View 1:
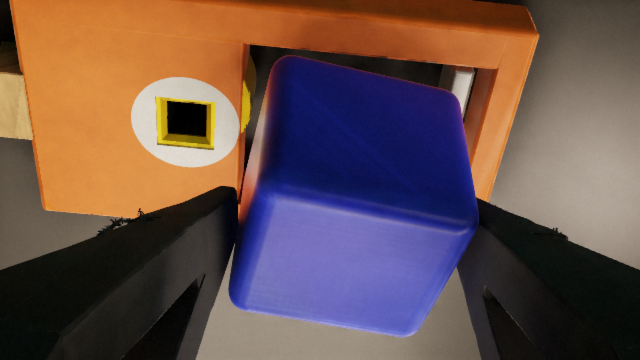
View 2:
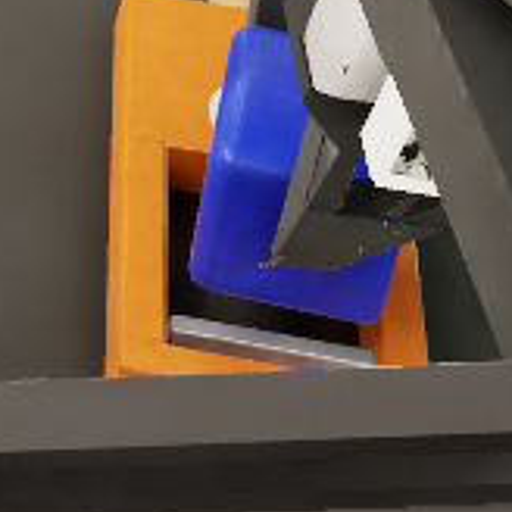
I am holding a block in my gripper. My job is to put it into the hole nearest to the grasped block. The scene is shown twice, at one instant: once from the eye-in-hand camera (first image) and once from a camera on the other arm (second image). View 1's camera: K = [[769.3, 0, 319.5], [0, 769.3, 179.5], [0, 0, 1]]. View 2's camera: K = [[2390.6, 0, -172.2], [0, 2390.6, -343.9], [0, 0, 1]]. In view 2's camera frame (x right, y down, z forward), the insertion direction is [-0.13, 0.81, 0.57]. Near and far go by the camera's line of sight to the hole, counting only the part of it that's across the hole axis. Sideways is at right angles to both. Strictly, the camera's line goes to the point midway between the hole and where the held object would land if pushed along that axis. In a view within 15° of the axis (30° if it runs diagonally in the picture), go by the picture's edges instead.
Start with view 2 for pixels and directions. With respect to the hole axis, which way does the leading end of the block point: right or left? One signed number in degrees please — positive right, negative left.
5
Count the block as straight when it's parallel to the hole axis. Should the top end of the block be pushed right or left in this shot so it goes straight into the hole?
Right.
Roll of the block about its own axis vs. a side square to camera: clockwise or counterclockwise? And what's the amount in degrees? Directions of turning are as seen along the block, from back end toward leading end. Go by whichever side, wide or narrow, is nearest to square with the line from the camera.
3° counterclockwise
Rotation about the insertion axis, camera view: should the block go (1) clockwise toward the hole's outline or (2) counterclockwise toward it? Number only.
2
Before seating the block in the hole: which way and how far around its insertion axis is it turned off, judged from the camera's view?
clockwise 8°
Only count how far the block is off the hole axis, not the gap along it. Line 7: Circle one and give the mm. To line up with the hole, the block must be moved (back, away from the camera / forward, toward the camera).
Forward, toward the camera, 3.8 mm
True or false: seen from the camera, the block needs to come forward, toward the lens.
True
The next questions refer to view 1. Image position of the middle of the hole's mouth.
(357, 140)
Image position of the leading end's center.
(347, 134)
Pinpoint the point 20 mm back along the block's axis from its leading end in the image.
(347, 196)
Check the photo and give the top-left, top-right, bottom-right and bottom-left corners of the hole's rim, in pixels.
(242, 43), (496, 69), (454, 223), (235, 203)
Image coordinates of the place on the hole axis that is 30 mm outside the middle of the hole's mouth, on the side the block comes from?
(359, 226)
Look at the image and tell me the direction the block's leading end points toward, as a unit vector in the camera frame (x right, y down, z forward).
[0.03, -0.69, 0.72]
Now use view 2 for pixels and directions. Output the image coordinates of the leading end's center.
(292, 240)
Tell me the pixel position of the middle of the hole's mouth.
(270, 257)
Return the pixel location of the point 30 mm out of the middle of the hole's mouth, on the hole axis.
(305, 158)
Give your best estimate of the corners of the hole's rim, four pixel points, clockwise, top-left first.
(165, 142), (367, 179), (386, 383), (165, 343)
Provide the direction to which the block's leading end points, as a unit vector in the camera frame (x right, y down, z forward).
[-0.03, 0.82, 0.57]
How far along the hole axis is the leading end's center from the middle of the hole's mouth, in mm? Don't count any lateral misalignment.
3.4 mm
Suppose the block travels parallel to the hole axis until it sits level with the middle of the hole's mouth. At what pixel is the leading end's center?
(288, 250)
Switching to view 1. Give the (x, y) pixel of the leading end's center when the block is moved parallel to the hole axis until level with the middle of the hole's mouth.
(347, 125)
